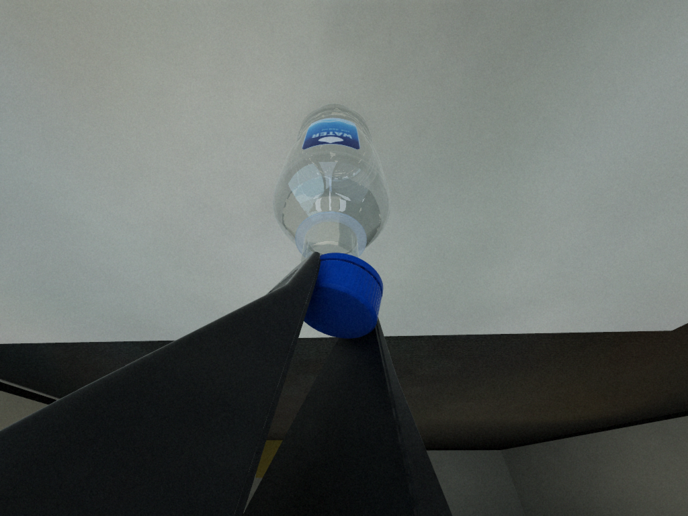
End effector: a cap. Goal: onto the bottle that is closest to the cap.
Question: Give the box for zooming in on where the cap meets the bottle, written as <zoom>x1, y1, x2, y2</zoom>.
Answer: <zoom>280, 210, 420, 350</zoom>
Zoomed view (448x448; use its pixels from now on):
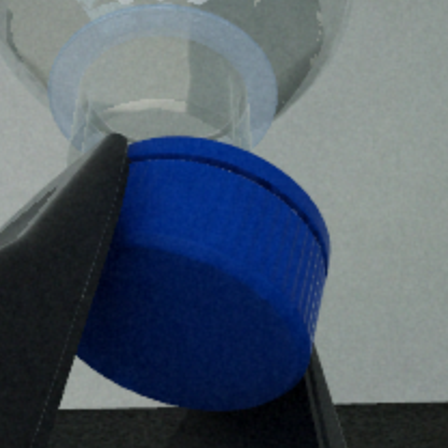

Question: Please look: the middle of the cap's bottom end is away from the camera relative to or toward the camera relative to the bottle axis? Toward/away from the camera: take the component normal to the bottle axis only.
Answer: away

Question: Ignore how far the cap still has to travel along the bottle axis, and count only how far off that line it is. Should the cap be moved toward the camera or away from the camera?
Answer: toward the camera

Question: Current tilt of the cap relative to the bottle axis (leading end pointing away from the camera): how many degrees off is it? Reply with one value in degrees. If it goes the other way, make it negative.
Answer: 4

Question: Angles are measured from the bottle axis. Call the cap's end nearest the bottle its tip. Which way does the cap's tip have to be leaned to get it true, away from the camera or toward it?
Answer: Toward

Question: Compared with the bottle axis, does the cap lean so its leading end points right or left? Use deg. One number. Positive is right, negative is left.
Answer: 15

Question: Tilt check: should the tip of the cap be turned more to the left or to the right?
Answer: left
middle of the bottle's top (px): (160, 169)
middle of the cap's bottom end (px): (204, 232)
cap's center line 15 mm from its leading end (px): (168, 335)
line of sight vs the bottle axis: 47°
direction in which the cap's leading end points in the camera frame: [0.25, -0.64, 0.73]
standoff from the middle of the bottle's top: 0.96 cm
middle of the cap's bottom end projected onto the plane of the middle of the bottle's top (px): (203, 174)
